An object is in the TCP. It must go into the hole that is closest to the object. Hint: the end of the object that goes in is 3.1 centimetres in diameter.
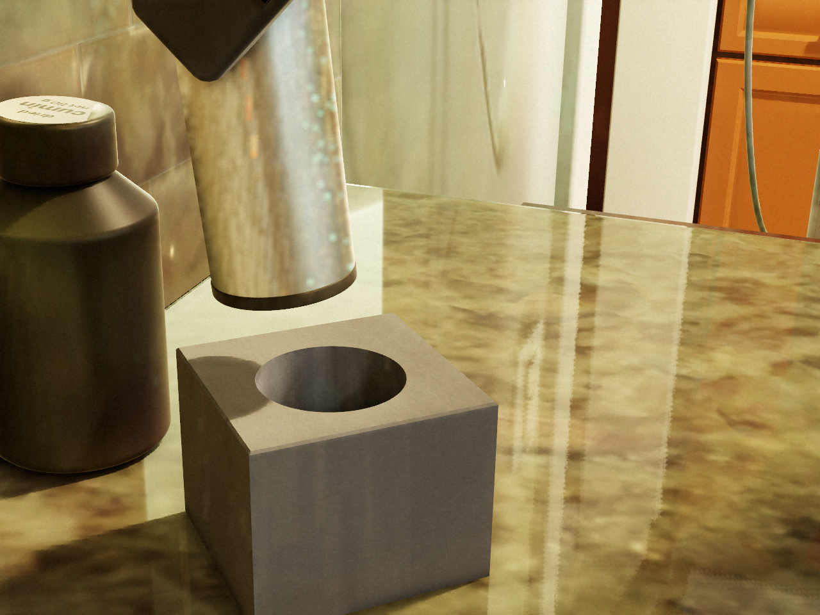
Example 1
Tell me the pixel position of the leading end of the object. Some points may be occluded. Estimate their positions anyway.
(285, 283)

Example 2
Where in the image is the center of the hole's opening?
(331, 377)

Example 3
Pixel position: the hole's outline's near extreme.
(332, 412)

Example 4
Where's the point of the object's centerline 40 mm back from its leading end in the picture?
(258, 98)

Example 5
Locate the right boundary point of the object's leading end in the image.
(357, 274)

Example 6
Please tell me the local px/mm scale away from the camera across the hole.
2.0

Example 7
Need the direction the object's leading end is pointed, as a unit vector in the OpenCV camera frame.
[0.10, 0.92, 0.38]

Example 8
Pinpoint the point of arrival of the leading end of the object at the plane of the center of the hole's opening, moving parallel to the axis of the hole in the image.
(287, 369)

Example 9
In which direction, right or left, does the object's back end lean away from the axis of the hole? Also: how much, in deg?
Left, 7°

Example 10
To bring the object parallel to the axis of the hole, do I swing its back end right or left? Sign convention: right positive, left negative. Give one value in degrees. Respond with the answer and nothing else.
7

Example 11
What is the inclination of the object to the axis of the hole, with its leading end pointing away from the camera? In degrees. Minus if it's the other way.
-1

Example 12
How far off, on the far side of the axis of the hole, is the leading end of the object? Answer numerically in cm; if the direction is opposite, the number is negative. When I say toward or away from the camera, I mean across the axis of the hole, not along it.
0.4
